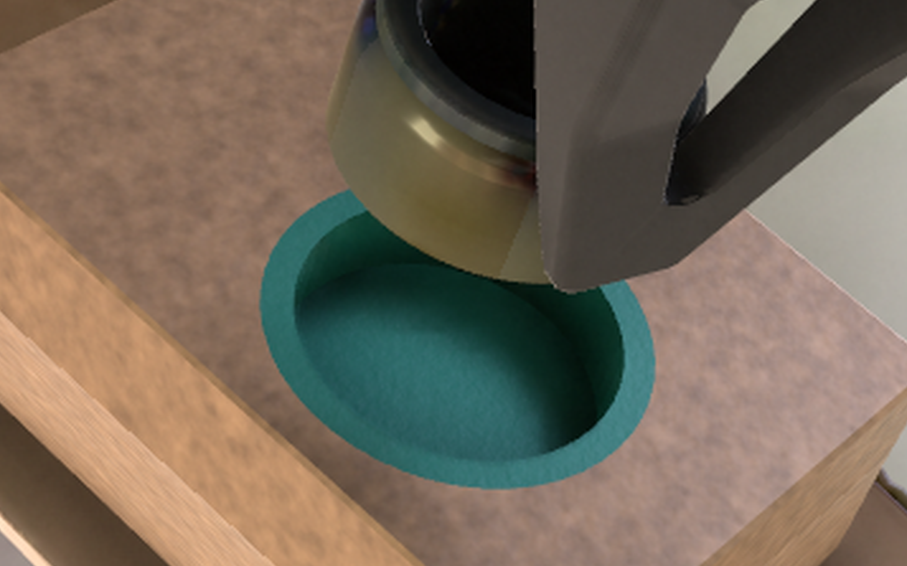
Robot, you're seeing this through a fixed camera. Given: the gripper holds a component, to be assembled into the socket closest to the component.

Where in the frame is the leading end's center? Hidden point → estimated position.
(497, 155)

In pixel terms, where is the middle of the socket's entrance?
(462, 326)

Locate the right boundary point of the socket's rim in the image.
(620, 385)

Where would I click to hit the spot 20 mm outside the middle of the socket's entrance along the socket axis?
(510, 202)

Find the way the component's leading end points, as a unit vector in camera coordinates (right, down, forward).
[-0.35, 0.67, 0.65]

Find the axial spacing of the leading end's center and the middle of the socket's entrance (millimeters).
29.9 mm

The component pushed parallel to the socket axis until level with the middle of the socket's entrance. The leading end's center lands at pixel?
(425, 345)

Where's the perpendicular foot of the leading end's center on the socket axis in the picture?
(536, 137)

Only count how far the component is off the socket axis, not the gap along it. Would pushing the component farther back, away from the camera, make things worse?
No

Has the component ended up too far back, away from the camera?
No

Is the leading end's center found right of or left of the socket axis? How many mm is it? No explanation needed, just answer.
left, 3.0 mm

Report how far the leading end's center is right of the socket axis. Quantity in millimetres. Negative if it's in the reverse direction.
-3.0

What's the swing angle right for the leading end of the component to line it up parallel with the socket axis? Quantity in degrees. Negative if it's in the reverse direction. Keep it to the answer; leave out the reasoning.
1
